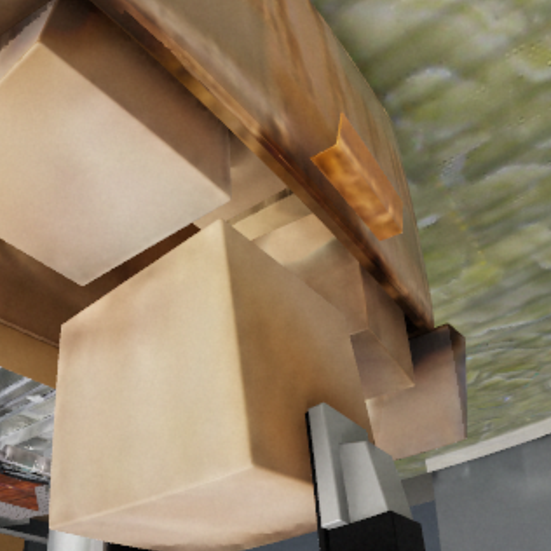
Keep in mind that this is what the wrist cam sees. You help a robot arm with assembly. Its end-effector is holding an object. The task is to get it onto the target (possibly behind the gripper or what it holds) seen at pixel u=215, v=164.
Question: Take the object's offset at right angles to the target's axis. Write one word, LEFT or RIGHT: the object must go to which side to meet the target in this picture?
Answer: RIGHT
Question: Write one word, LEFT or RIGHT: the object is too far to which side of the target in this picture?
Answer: LEFT
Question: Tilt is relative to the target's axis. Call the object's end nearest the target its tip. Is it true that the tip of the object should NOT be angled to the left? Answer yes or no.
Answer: yes
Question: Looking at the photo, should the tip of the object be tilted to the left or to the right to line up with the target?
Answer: To the right.
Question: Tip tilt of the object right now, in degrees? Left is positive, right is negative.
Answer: +4.4°
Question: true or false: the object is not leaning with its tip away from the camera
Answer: false
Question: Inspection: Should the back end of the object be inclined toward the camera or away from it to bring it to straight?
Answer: The back end should be inclined 3.5° away from the camera.
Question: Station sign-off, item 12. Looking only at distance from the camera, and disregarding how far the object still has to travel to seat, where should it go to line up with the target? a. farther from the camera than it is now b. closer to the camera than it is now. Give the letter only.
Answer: a
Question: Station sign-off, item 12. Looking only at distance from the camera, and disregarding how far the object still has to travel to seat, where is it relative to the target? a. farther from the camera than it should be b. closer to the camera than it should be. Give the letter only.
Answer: b
